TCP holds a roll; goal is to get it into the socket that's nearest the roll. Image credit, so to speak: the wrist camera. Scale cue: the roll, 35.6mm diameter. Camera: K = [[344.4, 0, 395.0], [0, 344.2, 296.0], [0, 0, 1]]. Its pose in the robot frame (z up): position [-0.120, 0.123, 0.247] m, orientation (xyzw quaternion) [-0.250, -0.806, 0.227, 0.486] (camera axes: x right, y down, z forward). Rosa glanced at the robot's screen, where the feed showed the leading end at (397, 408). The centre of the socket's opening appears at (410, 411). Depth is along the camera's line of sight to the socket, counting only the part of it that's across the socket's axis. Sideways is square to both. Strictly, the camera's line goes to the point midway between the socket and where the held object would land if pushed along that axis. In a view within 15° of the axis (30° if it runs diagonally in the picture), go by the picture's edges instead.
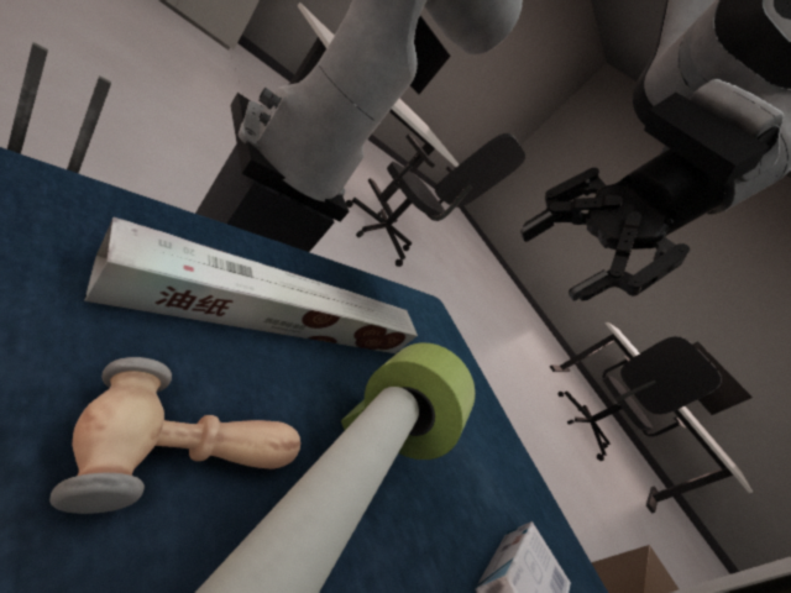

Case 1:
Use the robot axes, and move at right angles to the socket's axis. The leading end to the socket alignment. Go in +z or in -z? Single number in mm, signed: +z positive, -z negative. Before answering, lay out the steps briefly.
Move right ≈ 9.6 mm, along [0.00, 0.97, 0.23]
Move away from the camera ≈ -3.6 mm, along [0.00, 0.23, -0.97]
z: 9.6 × 0.23 + -3.6 × -0.97 = 5.7 mm
Answer: 5.7
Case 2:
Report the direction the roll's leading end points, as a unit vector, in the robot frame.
[-0.99, -0.02, -0.10]
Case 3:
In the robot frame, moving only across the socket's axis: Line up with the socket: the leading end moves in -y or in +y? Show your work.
Move right ≈ 9.6 mm, along [0.00, 0.97, 0.23]
Move away from the camera ≈ -3.6 mm, along [0.00, 0.23, -0.97]
y: 9.6 × 0.97 + -3.6 × 0.23 = 8.5 mm
Answer: +y
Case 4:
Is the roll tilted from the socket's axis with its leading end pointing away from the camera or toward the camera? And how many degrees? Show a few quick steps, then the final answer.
If it were straight, the roll would be seen about 37° from end-on
It's seen about 32° from end-on
Its tail end leans 37 - 32 = 5° toward the camera, so its leading end points away from the camera
Answer: 5° away
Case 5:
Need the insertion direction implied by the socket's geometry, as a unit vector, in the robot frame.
[-1.00, 0.00, 0.00]
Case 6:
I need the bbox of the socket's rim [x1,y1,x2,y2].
[389, 389, 432, 433]
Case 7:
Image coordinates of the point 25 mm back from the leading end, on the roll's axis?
(385, 423)
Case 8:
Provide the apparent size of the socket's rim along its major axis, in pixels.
48
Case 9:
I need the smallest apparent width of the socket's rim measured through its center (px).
38
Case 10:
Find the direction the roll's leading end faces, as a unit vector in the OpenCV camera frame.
[0.32, -0.13, 0.94]
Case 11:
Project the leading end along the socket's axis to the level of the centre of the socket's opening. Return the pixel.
(398, 406)
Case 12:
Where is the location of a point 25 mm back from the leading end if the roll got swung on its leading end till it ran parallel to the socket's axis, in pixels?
(383, 424)
